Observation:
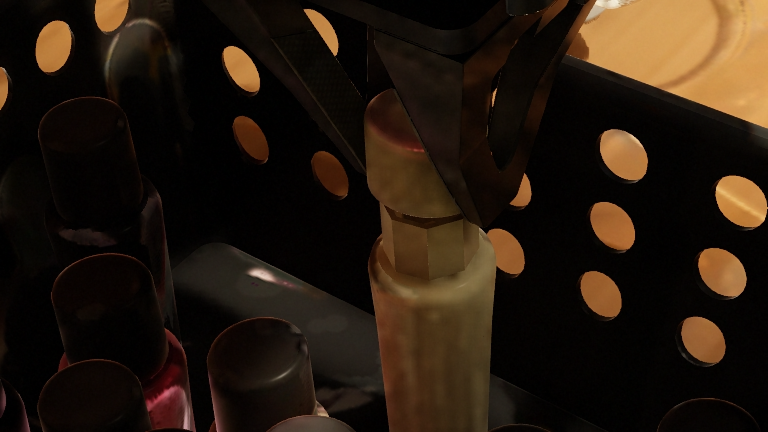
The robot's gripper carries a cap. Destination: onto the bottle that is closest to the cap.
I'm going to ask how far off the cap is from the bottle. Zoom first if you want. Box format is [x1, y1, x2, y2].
[330, 90, 500, 260]
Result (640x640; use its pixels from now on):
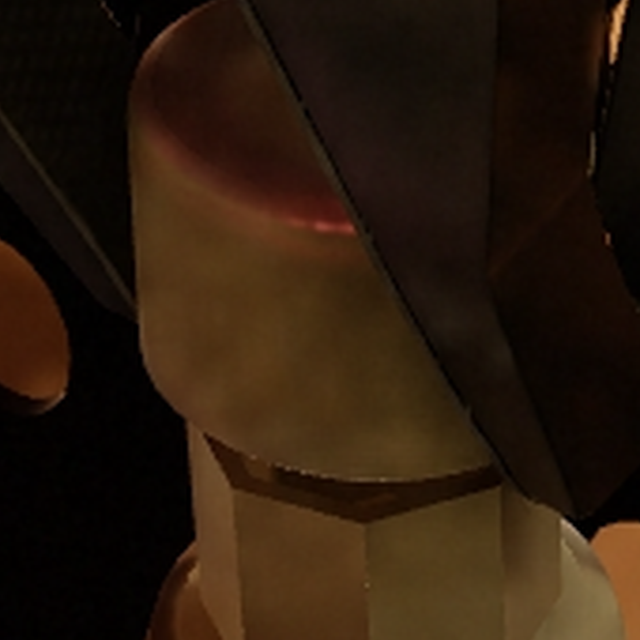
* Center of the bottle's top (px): (370, 399)
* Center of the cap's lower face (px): (371, 355)
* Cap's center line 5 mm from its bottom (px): (370, 288)
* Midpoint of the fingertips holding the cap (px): (404, 350)
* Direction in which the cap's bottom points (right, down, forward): [0.02, 0.78, 0.62]
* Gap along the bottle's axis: 3.8 mm
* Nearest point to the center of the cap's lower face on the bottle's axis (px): (368, 352)
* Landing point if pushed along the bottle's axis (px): (373, 402)
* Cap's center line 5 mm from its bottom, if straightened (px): (367, 291)
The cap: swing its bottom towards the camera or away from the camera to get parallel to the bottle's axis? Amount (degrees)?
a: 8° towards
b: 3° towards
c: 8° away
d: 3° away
d
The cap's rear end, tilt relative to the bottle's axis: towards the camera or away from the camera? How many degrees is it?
3° away
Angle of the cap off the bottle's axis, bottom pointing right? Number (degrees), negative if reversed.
-2
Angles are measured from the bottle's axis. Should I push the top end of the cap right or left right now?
Left
